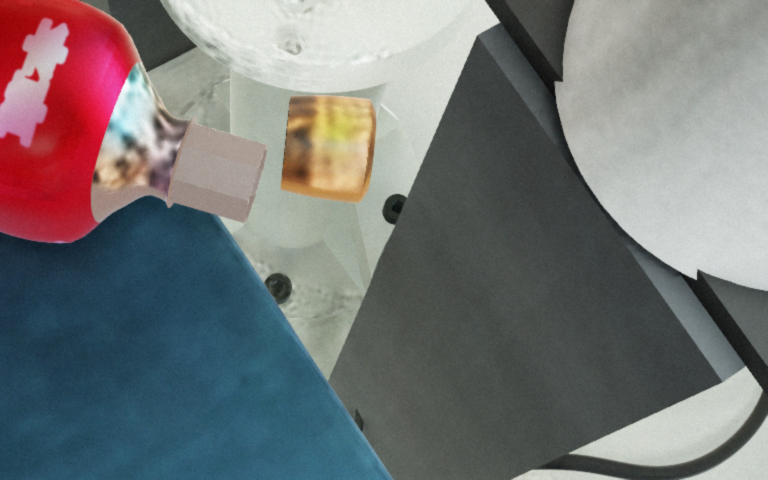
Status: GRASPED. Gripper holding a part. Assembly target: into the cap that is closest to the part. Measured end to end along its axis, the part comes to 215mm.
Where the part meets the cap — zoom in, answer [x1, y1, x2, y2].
[0, 0, 430, 430]
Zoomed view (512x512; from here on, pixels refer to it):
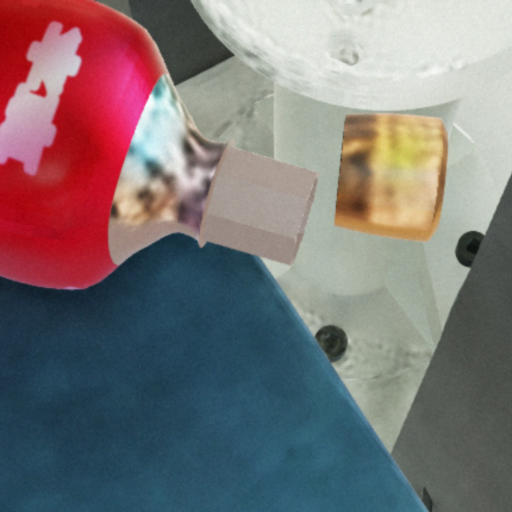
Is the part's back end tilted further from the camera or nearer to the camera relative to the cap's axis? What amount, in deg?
4 degrees further
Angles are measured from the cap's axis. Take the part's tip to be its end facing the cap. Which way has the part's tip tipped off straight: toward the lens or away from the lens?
Toward the lens, by 4°.
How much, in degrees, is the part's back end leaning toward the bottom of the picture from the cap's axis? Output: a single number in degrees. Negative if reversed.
-11
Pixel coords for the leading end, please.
[305, 218]
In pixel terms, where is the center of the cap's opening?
[339, 170]
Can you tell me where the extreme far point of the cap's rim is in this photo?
[339, 171]
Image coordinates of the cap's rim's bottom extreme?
[334, 223]
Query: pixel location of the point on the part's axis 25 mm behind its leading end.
[205, 188]
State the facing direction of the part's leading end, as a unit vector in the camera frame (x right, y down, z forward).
[0.96, 0.29, 0.04]
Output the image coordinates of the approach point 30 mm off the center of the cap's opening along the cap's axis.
[216, 156]
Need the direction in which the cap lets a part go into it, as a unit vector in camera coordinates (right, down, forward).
[0.99, 0.10, 0.10]
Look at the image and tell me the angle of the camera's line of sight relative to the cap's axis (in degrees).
90
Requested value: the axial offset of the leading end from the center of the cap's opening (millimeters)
7
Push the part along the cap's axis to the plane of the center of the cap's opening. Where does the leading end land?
[334, 221]
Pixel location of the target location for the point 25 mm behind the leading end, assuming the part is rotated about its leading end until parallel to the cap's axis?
[201, 207]
